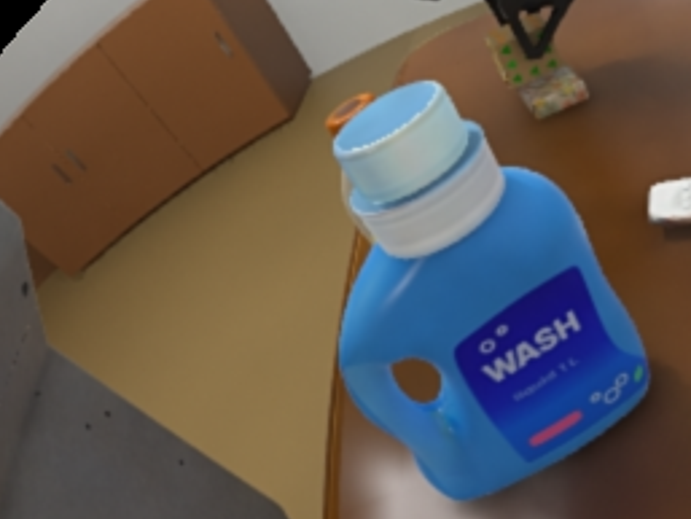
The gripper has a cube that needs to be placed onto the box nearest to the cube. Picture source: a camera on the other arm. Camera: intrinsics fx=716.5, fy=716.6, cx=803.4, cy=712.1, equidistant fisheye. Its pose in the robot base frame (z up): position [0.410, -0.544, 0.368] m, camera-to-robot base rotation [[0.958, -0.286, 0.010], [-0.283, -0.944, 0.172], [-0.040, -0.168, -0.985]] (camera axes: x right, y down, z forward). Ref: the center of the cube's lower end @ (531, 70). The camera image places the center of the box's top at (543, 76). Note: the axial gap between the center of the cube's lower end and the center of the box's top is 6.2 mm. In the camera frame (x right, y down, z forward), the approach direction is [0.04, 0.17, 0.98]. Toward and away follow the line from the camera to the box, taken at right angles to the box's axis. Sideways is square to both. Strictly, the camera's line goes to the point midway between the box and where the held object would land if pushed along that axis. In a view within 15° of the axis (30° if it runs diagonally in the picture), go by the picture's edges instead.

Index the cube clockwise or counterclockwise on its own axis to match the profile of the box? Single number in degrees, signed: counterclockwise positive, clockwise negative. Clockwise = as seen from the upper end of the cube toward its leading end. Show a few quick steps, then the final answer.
Across its leading end, its midline runs from (505, 82) to (556, 59)
Matched to the box, that would run from (506, 82) to (556, 59)
So it's rolled about 0°
Answer: 0

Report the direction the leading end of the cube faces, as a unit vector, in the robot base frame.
[0.00, -0.03, -1.00]

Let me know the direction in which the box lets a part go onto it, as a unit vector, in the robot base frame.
[0.00, 0.00, -1.00]

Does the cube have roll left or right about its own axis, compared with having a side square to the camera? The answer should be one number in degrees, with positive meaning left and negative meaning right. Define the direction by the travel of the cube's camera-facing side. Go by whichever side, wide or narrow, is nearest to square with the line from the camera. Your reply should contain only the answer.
-7
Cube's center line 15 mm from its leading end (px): (527, 59)
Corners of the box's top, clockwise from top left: (507, 72), (554, 51), (584, 82), (532, 104)
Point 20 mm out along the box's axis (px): (538, 61)
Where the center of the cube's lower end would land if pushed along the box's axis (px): (533, 75)
